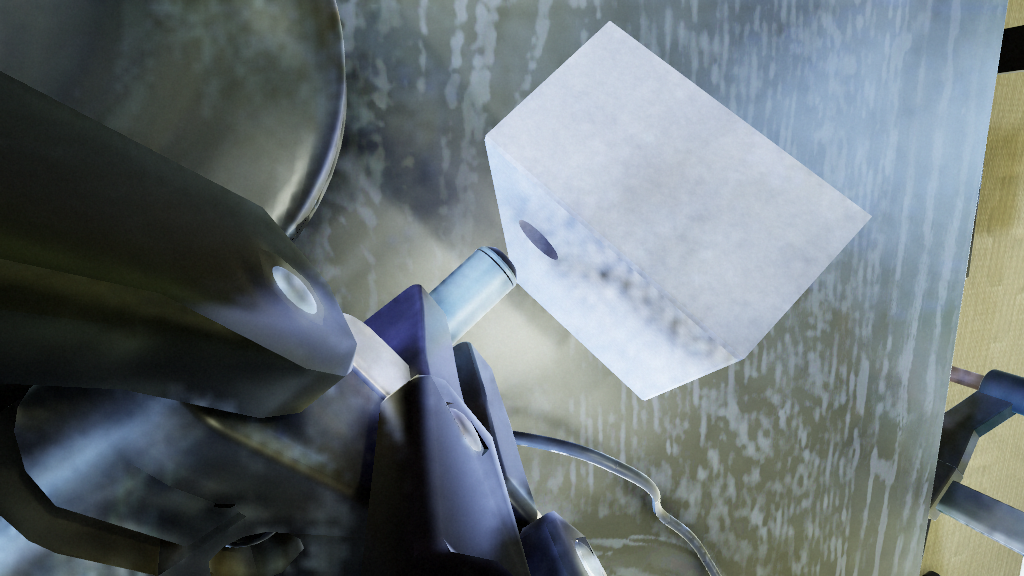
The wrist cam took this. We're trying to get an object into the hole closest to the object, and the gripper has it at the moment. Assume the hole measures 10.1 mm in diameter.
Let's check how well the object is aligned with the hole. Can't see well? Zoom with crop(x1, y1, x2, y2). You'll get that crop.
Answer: crop(410, 170, 590, 350)
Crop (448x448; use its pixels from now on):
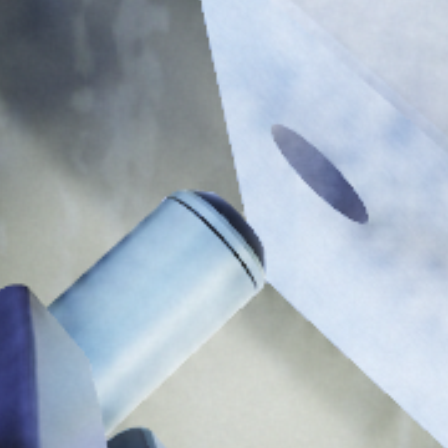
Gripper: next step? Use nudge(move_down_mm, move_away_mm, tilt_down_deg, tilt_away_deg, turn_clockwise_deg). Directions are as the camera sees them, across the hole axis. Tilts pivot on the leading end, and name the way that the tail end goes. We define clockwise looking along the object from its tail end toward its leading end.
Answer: nudge(1.7, 4.3, 1, 3, 0)
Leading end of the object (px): (239, 219)
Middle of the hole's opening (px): (319, 174)
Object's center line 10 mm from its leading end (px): (136, 315)
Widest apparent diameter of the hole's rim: 136 px
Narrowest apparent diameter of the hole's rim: 32 px
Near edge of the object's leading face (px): (249, 209)
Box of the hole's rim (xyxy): [270, 124, 368, 223]
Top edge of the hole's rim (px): (271, 125)
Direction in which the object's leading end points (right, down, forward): [0.71, -0.67, 0.21]
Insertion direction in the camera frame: [0.70, -0.70, 0.15]
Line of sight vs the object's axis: 76°
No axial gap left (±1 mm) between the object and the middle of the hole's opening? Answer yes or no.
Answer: No
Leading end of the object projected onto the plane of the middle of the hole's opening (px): (313, 147)
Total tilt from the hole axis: 4°
